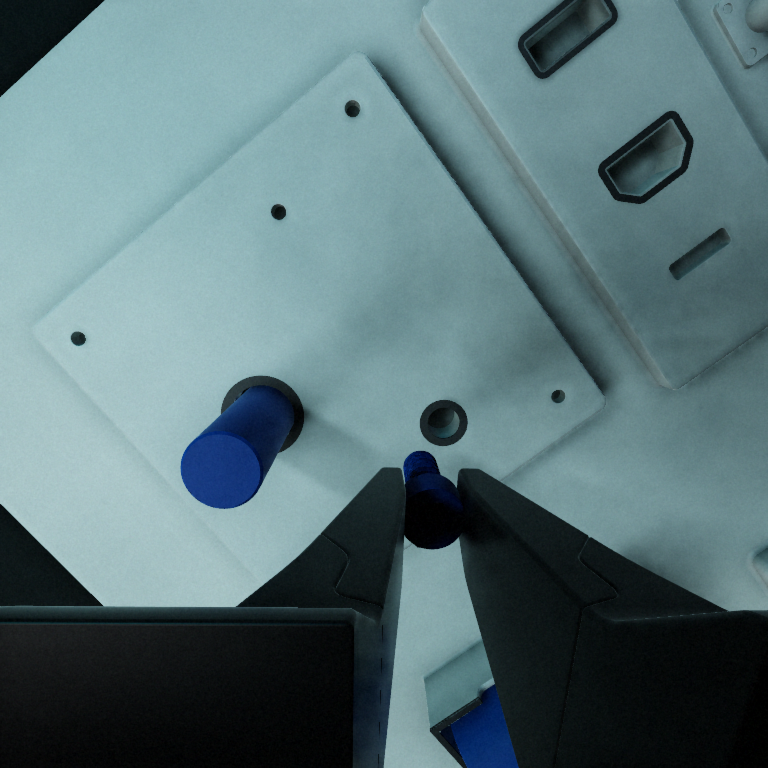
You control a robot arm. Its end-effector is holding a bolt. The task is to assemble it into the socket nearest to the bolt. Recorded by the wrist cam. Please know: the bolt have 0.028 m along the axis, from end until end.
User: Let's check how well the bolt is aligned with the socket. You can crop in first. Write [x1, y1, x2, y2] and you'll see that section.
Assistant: [350, 370, 530, 550]
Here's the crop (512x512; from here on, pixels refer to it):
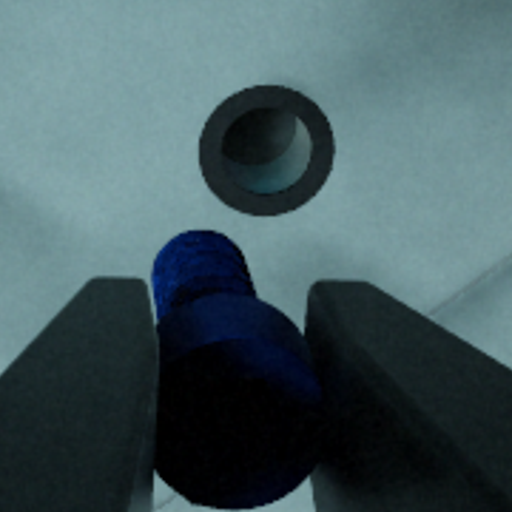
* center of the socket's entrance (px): (266, 151)
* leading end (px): (198, 272)
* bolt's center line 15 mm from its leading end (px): (216, 344)
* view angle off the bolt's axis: 21 deg
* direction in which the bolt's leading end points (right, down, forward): [-0.02, -0.21, 0.98]
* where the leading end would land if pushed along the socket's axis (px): (182, 204)
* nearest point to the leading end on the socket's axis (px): (295, 212)
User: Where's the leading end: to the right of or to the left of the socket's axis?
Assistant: left
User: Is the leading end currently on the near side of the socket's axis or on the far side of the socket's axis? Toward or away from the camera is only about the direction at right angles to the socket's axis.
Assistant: far side
